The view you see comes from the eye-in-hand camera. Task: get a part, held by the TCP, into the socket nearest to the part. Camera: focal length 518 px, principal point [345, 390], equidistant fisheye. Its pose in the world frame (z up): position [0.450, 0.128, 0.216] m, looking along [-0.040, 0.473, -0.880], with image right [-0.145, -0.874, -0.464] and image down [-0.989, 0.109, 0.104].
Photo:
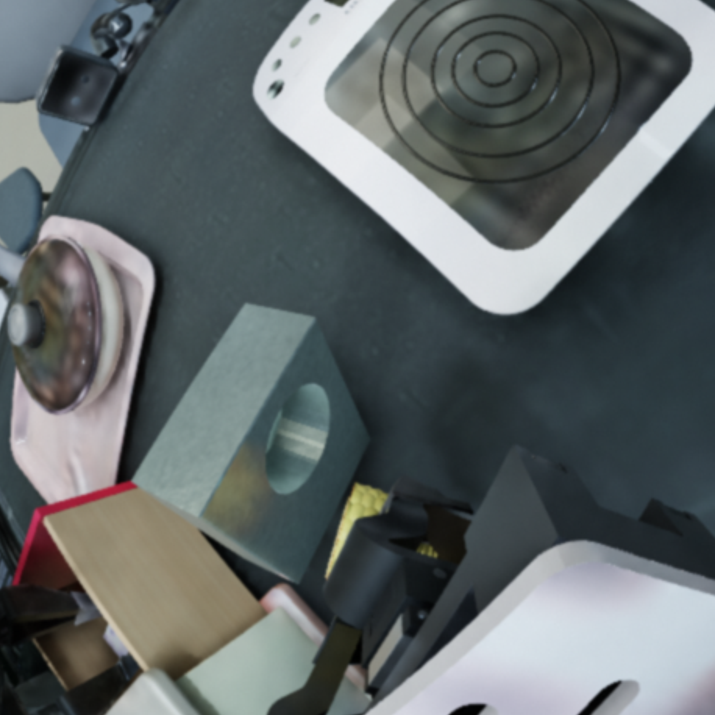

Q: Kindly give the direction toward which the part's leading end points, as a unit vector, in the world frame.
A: [0.40, 0.85, 0.35]
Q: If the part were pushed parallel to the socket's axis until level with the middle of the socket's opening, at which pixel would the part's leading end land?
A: [273, 510]
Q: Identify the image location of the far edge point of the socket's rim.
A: [322, 451]
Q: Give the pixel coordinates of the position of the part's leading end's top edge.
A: [353, 481]
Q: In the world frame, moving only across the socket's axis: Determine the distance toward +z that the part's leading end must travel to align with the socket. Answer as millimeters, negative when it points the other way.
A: -11.2
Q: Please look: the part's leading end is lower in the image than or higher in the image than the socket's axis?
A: Lower
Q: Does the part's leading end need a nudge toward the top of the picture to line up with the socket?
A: Yes
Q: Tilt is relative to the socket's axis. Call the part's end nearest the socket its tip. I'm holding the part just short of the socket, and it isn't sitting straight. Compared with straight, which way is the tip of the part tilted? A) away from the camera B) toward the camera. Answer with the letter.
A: B
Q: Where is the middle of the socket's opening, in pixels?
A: [300, 439]
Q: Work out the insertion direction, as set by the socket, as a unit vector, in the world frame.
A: [0.35, 0.94, 0.00]
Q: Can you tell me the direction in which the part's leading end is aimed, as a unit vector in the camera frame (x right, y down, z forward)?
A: [-0.96, -0.26, 0.08]
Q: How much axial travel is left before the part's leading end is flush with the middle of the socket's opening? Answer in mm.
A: 25.9 mm
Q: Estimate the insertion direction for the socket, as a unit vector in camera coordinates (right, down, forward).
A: [-0.87, -0.24, 0.43]
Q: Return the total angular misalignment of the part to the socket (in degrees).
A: 21
